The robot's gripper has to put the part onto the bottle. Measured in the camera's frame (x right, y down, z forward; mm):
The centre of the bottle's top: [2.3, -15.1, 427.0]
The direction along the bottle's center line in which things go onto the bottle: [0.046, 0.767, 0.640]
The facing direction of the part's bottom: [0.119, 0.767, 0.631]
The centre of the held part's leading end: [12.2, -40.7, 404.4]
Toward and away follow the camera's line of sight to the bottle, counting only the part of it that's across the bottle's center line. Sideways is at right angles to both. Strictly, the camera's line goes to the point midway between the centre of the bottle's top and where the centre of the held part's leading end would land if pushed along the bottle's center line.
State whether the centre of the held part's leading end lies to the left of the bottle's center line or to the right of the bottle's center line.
Right

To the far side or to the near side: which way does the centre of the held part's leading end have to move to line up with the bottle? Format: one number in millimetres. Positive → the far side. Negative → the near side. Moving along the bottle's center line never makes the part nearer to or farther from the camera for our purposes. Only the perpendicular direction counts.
1.2

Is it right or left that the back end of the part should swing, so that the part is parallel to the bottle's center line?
Right

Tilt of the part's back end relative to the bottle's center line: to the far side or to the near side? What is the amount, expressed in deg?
0.4° to the far side
